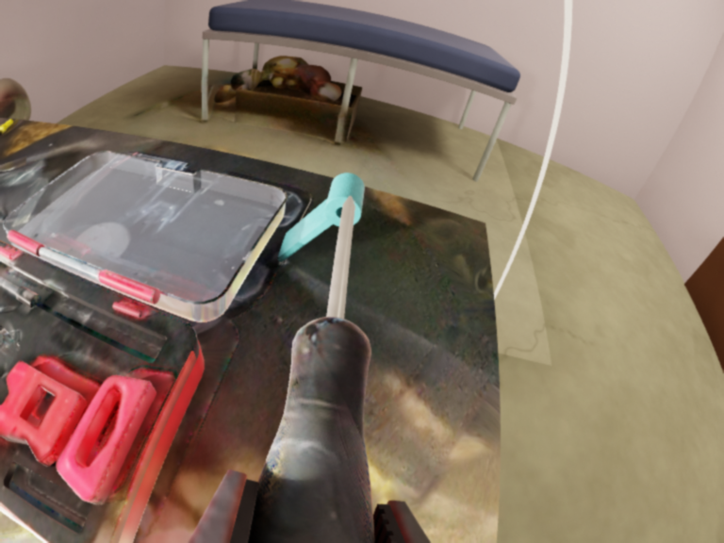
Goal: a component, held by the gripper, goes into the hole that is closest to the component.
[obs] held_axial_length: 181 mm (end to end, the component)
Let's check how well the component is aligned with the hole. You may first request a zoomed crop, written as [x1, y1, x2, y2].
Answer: [300, 150, 400, 250]
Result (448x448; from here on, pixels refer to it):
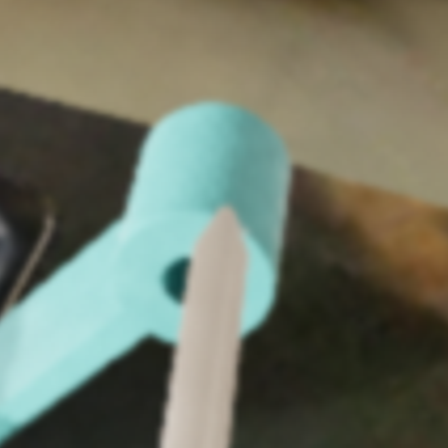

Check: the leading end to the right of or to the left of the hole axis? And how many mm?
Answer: right, 2.1 mm

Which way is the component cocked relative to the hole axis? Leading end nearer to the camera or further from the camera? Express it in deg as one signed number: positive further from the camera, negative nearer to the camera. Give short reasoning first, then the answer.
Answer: If it were straight, the component would be seen about 34° from end-on
It's seen about 32° from end-on
Its rear end leans 34 - 32 = 2° nearer to the camera, so its leading end points further from the camera
=> 2

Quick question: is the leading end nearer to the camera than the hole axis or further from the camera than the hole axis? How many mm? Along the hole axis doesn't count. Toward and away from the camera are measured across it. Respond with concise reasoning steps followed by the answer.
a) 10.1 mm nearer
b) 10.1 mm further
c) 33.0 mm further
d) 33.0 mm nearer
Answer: Leading end at (226, 211), hole at (193, 282)
Gap along the axis ≈ 0.7 mm
Pushed straight in, it lands at (227, 208)
Its miss has a component of 79.2 px nearer to the camera
Scale that way ≈ 7.83 px/mm
Offset = 79.2 / 7.83 = 10.1 mm
=> a
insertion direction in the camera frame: [0.07, -0.71, 0.70]
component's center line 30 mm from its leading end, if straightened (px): (193, 400)
